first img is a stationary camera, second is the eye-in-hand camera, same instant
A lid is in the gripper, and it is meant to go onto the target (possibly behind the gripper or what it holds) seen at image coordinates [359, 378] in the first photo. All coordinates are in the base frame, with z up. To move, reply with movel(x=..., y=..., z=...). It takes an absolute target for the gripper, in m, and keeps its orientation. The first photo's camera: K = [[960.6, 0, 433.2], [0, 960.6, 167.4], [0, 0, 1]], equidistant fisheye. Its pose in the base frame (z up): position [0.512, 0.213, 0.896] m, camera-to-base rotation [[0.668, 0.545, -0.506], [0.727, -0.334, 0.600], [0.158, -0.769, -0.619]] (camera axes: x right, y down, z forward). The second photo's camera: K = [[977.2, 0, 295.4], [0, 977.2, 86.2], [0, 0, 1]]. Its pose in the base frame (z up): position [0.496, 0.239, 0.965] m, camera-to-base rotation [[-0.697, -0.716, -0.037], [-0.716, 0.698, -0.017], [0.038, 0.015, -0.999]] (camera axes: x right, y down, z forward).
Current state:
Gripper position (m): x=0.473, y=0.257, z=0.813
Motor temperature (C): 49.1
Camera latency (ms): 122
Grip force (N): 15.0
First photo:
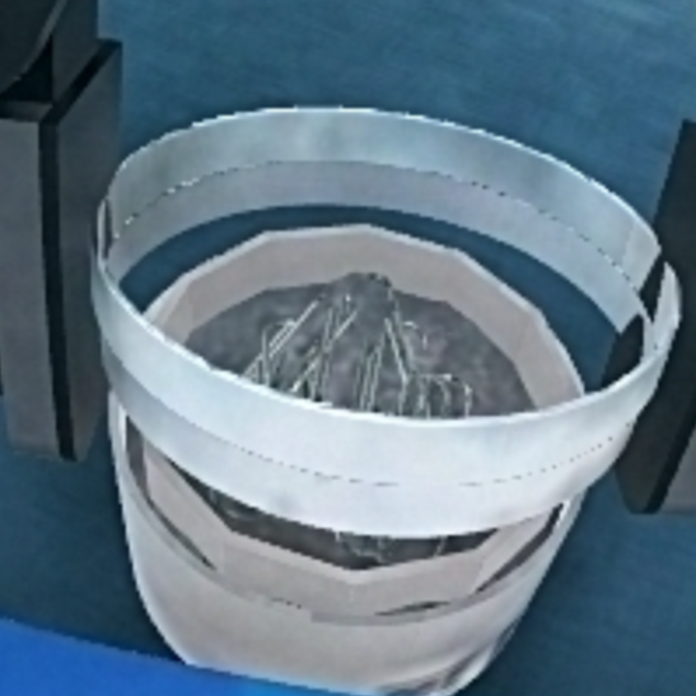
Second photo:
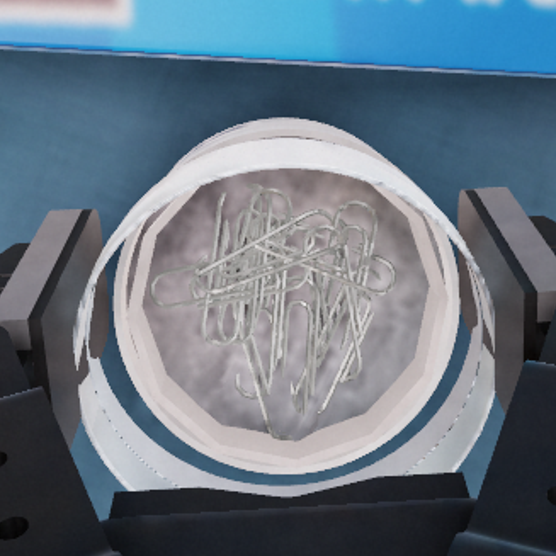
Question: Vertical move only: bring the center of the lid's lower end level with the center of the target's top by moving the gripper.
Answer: movel(x=0.473, y=0.257, z=0.805)
